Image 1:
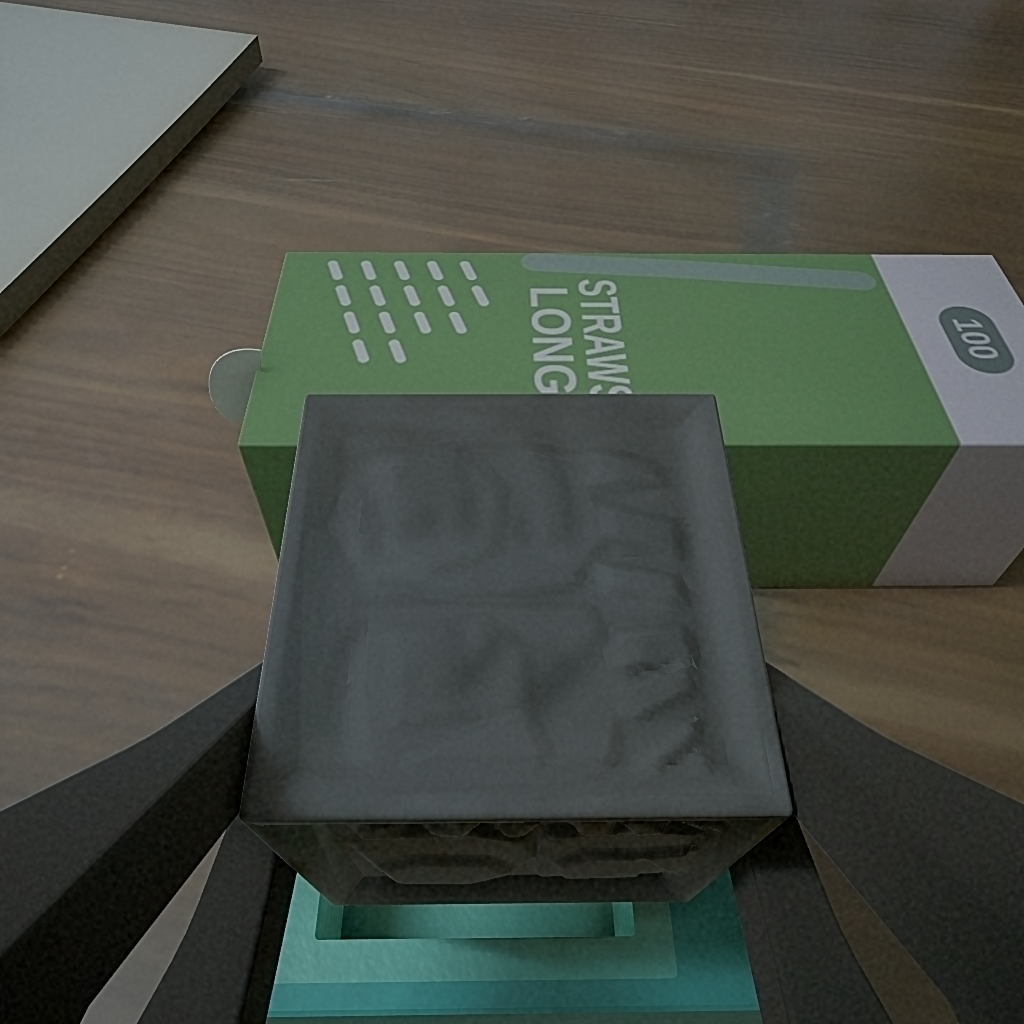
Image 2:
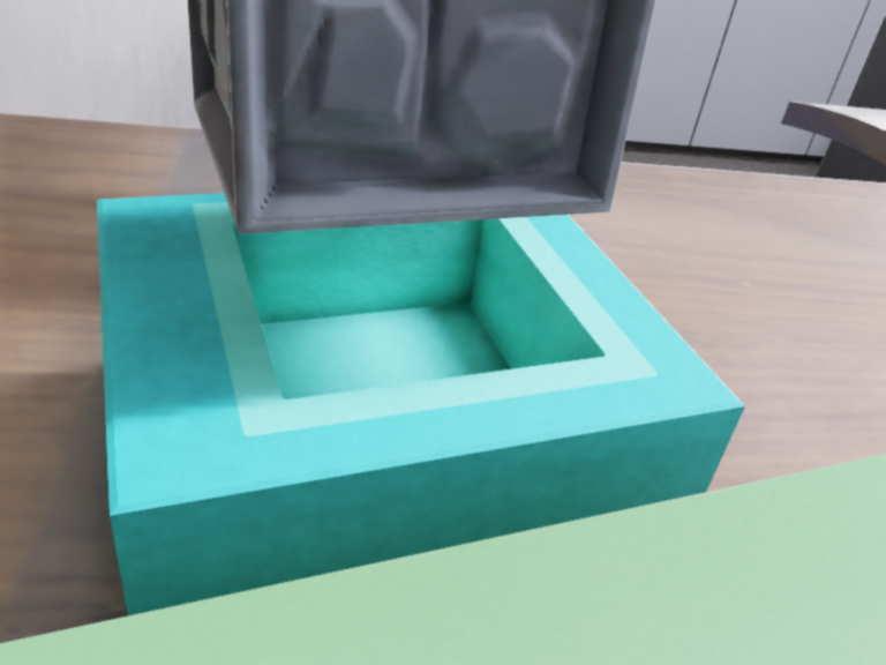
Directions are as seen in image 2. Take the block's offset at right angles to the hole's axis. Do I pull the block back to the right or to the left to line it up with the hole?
right
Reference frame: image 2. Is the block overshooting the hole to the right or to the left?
left
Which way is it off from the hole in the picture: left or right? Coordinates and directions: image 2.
Left
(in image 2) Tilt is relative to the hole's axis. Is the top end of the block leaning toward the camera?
No
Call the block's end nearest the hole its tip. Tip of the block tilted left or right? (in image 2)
Right
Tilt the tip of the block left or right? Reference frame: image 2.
Left
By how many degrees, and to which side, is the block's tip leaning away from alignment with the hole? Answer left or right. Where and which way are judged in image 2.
2 degrees, right
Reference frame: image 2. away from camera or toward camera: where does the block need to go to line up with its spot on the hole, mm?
away from camera, 1.5 mm
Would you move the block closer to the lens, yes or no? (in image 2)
No
